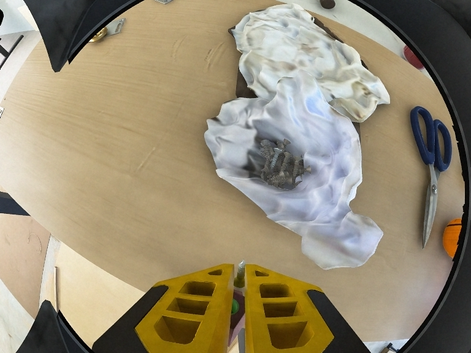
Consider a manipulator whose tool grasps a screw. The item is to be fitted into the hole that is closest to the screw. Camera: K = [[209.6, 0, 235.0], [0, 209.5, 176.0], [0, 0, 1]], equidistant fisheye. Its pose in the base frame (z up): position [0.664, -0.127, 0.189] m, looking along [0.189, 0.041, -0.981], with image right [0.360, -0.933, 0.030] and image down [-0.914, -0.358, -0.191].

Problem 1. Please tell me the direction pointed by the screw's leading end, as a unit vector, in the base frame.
[-0.84, -0.22, -0.49]
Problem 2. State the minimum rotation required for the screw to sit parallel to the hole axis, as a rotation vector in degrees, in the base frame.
[0, 1, -1]
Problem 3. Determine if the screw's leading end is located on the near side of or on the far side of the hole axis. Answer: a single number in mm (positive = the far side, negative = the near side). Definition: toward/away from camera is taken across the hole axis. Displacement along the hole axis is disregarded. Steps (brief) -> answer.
Leading end at (239, 283), hole at (226, 305)
Gap along the axis ≈ 16.0 mm
Pushed straight in, it lands at (235, 303)
Its miss has a component of 4.3 px to the far side
Scale that way ≈ 1.44 px/mm
Offset = 4.3 / 1.44 = 3.0 mm
Answer: 3.0
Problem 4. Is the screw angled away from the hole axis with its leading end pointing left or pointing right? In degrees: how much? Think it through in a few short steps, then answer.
Leading end at (239, 283)
10 mm back along its center line: (241, 269)
If it were straight, that would be at (242, 268)
The difference has a component of 0.4 px left
At about 2.22 px/mm, that's 0.4 / 2.22 = 0.2 mm
Its rear end leans asin(0.2 / 10) = 1° that way, so its leading end points right
Answer: 1 degree right
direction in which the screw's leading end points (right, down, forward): [-0.11, 0.94, 0.32]
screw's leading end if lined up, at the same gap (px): (230, 286)
